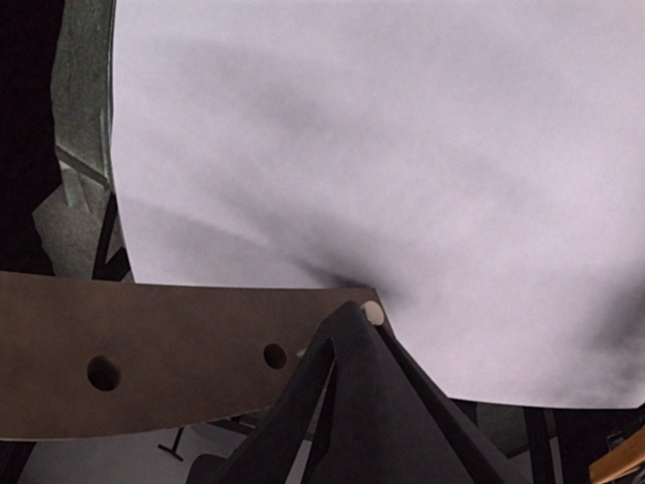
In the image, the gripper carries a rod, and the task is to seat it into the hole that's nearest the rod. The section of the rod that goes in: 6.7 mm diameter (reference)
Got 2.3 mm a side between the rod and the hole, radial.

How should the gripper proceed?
Swing the rod's tail end 5.5° away from the camera, pivoting on its leading end. Shift the rod 3 mm up in the image and 3 mm towards the camera. Then push it straight in.
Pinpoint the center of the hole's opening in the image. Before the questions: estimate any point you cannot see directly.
(275,356)
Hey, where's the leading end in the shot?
(300,351)
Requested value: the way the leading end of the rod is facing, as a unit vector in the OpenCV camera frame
[-0.59, 0.53, 0.61]
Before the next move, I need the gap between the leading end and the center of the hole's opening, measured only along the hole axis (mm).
12 mm
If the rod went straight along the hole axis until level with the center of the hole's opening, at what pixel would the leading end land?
(283,360)
